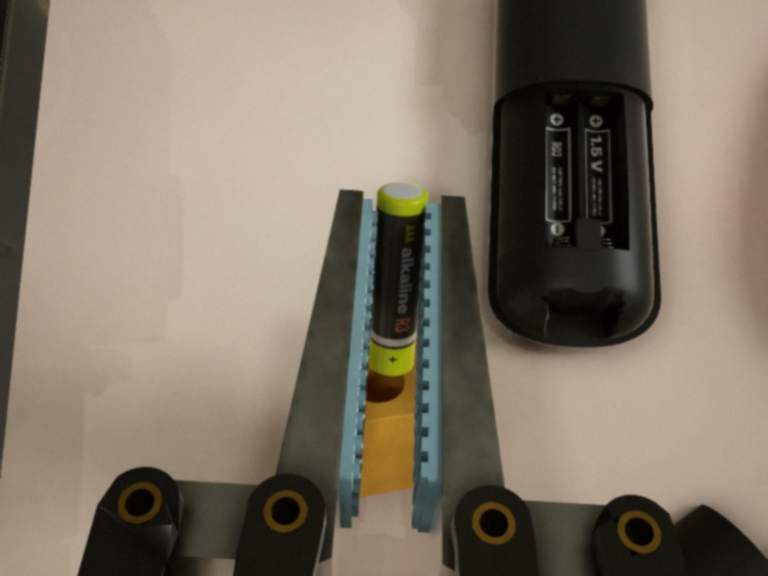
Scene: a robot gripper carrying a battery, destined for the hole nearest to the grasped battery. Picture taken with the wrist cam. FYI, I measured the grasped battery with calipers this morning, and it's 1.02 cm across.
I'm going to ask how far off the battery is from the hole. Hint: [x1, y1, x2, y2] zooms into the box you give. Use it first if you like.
[250, 210, 520, 480]
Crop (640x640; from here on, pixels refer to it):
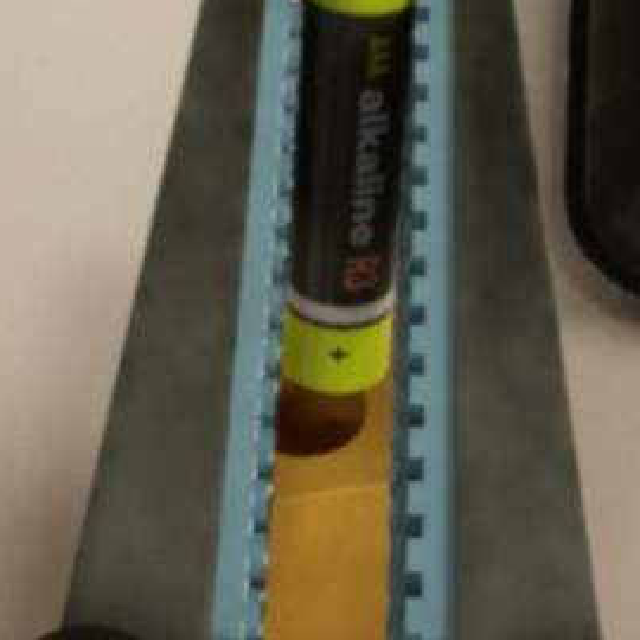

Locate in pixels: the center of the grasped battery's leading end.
x=333, y=374

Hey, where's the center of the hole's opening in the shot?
x=300, y=405

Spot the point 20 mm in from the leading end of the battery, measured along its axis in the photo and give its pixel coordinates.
x=345, y=199

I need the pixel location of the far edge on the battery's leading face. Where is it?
x=335, y=343

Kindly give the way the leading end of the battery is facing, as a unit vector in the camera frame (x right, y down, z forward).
[-0.05, 0.85, 0.52]

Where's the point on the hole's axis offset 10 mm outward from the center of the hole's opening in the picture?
x=304, y=334

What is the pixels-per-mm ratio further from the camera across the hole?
7.6

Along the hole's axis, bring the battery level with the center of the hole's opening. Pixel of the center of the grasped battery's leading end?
x=330, y=406

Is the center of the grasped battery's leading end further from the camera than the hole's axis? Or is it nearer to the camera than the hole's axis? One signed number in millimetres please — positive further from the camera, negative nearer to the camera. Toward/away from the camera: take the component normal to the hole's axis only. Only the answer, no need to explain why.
0.2

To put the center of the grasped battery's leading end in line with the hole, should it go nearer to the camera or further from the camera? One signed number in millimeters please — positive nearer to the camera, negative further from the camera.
0.2

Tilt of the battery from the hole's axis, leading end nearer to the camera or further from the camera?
Nearer

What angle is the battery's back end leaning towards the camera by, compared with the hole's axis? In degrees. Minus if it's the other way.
-10
